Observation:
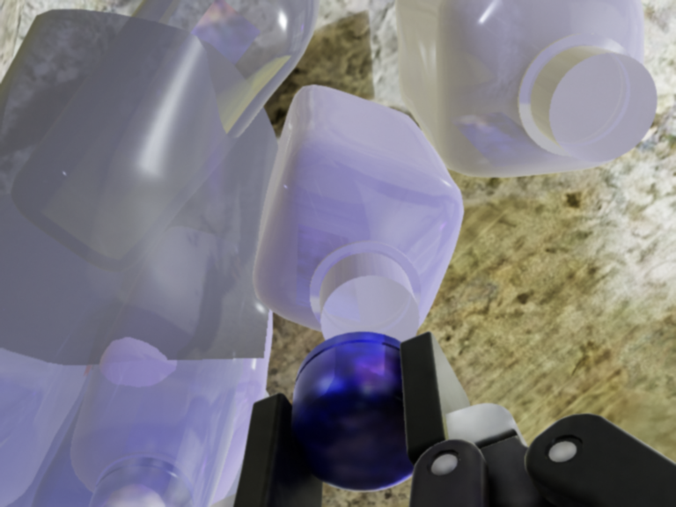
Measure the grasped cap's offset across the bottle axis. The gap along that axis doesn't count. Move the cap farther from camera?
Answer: No

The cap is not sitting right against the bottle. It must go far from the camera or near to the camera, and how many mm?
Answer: Near to the camera, by 2.3 mm.

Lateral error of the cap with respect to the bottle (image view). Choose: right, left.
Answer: Left

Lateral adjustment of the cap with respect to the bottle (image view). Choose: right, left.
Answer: Right

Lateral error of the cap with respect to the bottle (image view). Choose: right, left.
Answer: Left

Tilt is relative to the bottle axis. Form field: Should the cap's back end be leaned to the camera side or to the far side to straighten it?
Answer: The back end should be leaned 4° to the camera side.

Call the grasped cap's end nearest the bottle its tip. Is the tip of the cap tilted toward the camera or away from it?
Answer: toward

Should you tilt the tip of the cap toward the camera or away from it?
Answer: away

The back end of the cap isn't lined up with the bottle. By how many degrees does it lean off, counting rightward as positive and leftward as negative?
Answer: -4°
